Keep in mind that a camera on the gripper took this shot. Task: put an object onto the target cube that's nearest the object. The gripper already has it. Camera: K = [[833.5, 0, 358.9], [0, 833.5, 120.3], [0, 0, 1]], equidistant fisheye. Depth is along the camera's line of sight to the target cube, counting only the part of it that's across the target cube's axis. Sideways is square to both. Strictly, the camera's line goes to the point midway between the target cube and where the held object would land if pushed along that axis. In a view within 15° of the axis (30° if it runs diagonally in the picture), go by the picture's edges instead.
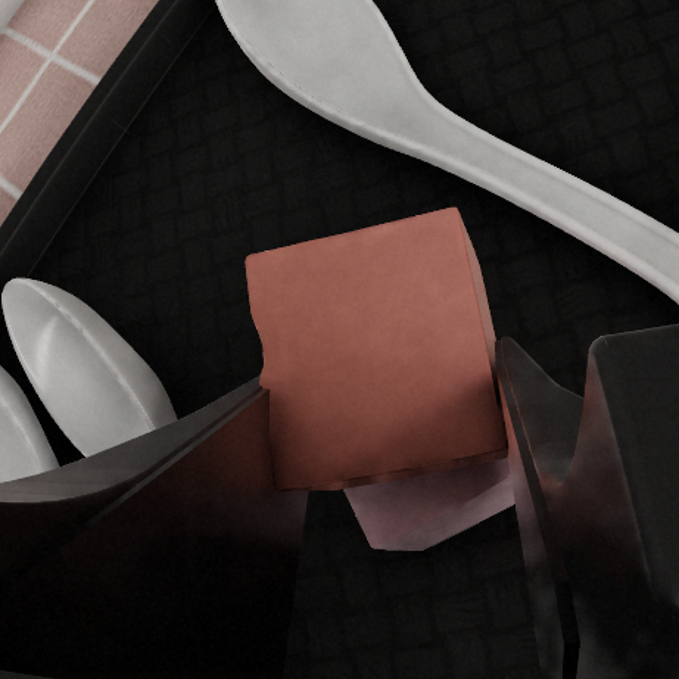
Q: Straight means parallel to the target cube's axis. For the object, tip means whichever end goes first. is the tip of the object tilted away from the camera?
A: yes
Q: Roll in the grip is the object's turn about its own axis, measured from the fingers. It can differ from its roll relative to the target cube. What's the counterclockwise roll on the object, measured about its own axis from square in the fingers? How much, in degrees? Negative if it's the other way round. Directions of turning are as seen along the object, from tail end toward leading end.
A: 6
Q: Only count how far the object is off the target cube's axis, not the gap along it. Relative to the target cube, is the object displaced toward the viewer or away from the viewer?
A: Away from the viewer
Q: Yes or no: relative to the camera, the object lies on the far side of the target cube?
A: Yes
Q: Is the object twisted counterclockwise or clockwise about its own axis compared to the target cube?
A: Clockwise
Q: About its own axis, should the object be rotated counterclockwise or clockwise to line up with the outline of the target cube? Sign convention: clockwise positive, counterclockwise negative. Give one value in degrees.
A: -17
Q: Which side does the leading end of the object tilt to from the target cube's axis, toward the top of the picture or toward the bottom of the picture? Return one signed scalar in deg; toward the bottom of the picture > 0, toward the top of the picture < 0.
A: -1
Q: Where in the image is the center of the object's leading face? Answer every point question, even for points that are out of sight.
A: (406, 375)
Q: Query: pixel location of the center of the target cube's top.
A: (411, 429)
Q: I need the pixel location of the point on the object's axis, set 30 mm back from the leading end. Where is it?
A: (367, 350)
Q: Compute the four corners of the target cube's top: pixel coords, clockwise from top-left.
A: (297, 394), (452, 307), (538, 464), (367, 552)
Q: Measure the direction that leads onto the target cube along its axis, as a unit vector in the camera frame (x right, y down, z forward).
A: [0.35, 0.47, 0.81]
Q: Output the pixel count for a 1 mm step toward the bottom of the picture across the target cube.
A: 5.4
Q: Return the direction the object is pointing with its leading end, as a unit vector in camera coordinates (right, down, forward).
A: [0.24, 0.41, 0.88]
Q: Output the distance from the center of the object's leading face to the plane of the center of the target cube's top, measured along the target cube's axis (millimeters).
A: 7 mm
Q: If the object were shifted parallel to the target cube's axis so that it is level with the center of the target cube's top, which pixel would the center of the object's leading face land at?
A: (417, 382)
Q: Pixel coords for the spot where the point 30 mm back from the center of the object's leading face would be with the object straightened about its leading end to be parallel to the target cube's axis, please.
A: (344, 334)
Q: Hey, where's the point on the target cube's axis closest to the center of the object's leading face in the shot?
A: (399, 424)
